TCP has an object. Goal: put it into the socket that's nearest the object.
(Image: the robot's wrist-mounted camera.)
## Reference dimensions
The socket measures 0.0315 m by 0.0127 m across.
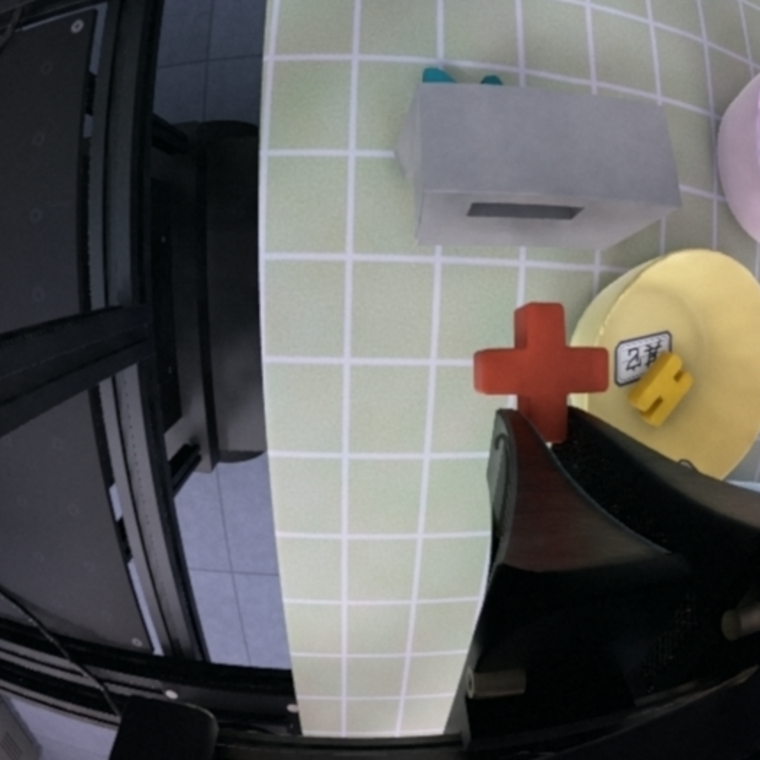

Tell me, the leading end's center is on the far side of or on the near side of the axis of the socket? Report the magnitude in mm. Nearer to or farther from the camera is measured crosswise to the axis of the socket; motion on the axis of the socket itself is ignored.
near side, 10 mm
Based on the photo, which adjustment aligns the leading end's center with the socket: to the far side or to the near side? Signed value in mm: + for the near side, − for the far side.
-10
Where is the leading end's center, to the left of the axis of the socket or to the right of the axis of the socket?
right
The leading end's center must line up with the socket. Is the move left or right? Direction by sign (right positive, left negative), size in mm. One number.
-2
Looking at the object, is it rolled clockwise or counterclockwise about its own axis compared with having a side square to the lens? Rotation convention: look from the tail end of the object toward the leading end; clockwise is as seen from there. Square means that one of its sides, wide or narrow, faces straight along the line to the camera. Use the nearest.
clockwise
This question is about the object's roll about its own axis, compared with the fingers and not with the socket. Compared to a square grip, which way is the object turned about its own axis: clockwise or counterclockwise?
counterclockwise
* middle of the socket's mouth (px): (525, 211)
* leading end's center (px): (537, 304)
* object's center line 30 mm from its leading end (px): (541, 427)
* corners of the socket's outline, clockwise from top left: (472, 202), (586, 207), (570, 220), (465, 216)
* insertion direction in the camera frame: [-0.01, -1.00, 0.02]
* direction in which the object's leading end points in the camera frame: [-0.02, -1.00, 0.04]
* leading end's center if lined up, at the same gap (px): (530, 309)
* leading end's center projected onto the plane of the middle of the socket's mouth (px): (531, 199)
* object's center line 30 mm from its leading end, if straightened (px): (538, 427)
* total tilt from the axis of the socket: 1°
